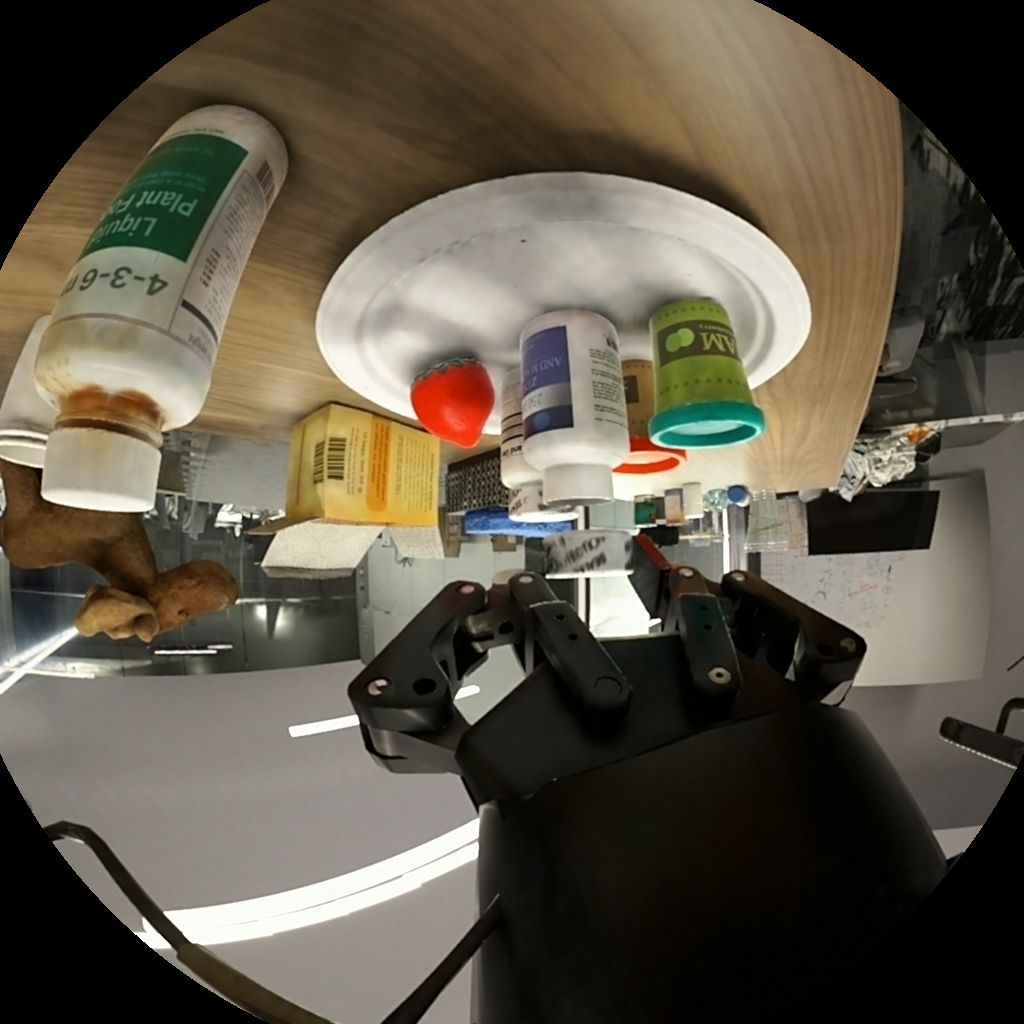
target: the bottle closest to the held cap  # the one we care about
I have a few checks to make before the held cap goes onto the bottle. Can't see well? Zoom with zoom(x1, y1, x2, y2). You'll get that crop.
zoom(490, 450, 640, 600)
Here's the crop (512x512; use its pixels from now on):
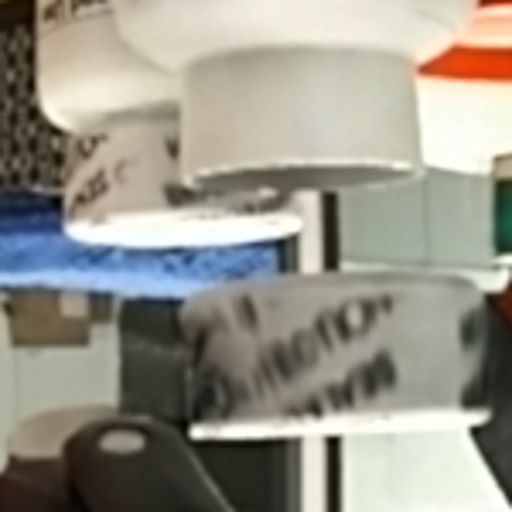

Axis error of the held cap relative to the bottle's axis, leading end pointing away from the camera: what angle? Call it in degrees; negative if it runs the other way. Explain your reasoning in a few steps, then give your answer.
If it were straight, the held cap would be seen about 88° from end-on
It's seen about 83° from end-on
Its tail end leans 88 - 83 = 5° towards the camera, so its leading end points away from the camera
Final answer: 5

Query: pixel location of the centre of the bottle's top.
(303, 179)

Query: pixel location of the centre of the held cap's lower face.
(331, 289)

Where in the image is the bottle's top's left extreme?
(178, 183)

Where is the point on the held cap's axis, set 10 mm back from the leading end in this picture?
(334, 368)

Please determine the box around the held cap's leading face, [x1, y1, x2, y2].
[182, 268, 480, 306]

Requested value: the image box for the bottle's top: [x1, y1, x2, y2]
[181, 162, 426, 193]

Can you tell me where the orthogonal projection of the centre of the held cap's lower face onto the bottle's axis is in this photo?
(306, 289)

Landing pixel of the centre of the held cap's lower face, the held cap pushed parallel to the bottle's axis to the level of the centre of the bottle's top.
(328, 181)
